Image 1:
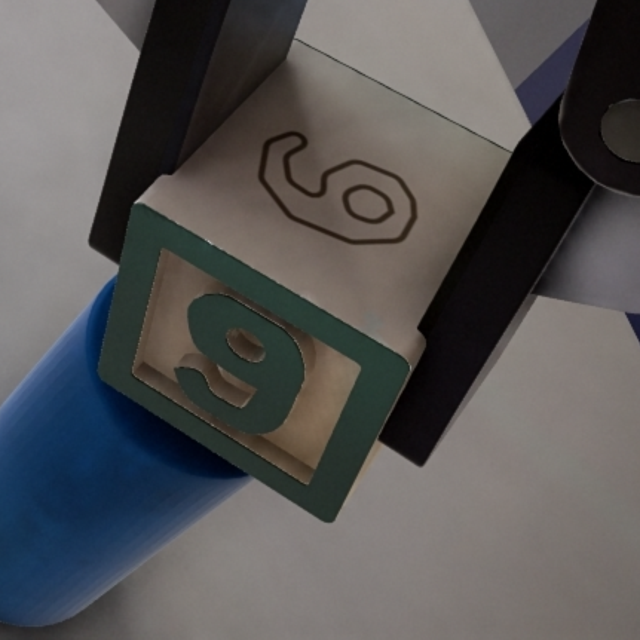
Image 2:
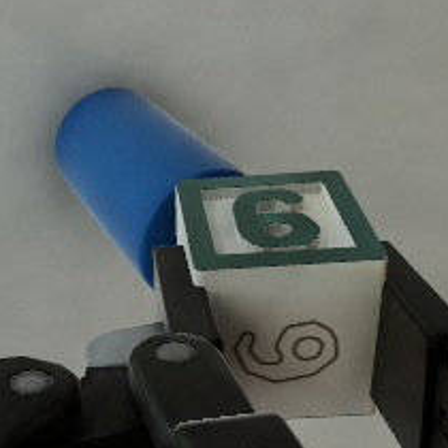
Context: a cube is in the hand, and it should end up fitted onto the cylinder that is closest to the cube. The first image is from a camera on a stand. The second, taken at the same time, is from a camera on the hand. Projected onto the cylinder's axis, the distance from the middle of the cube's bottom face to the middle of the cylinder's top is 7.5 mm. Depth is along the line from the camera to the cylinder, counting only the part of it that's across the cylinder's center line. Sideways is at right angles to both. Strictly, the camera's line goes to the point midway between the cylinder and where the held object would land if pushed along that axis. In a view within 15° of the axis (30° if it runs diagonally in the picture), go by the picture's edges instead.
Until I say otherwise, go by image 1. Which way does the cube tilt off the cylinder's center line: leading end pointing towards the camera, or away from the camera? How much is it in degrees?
Away, 6.1 deg

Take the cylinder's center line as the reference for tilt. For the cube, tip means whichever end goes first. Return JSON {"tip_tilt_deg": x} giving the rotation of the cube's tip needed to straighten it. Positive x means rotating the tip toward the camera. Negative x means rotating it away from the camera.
{"tip_tilt_deg": 6.1}

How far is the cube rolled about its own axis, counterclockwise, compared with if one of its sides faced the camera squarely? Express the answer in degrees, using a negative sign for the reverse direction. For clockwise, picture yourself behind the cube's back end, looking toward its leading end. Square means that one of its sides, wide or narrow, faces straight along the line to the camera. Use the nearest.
-12.7

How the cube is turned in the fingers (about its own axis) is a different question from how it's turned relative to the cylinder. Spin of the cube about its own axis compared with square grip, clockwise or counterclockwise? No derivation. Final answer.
Counterclockwise

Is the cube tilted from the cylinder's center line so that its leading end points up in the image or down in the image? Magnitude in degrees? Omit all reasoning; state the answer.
Down, 16.5 deg

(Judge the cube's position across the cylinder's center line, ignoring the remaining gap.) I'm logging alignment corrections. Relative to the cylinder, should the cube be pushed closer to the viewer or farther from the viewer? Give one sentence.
It should be pushed closer to the viewer.

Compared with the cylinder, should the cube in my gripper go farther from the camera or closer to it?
It should go closer to the camera.
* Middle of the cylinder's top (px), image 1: (204, 358)
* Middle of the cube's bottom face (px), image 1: (278, 358)
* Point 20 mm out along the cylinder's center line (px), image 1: (288, 279)
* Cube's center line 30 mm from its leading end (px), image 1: (344, 185)
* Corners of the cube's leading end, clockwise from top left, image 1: (234, 214), (452, 341), (330, 528), (95, 376)
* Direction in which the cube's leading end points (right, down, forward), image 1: [-0.10, 0.64, 0.76]
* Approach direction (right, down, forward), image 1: [-0.37, 0.50, 0.78]
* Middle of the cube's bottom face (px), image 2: (255, 246)
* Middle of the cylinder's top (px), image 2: (209, 241)
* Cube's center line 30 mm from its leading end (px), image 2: (289, 345)
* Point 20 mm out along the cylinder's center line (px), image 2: (258, 290)
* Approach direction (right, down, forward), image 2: [-0.29, -0.31, 0.91]
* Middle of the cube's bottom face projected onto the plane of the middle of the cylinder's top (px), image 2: (237, 229)
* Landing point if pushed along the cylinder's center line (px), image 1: (247, 385)

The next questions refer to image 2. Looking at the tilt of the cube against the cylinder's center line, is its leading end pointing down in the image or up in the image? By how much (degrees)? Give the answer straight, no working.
Up, 15.5 deg

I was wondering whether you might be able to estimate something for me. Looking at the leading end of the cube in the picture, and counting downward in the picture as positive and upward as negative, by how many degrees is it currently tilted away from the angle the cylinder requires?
-15.5°
